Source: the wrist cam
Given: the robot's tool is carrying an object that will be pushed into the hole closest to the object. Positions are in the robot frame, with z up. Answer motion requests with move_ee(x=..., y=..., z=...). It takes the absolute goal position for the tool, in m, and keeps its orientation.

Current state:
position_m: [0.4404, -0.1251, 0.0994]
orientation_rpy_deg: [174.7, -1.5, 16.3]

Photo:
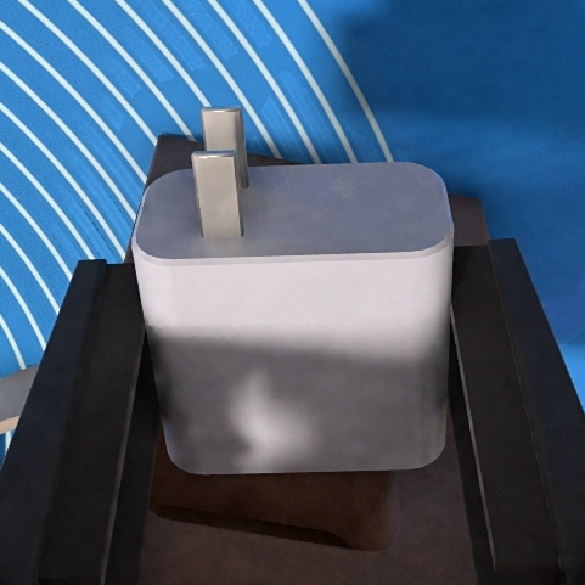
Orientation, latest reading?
[174.7, -1.5, 16.3]

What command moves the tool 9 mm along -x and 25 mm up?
move_ee(x=0.4314, y=-0.1251, z=0.1244)
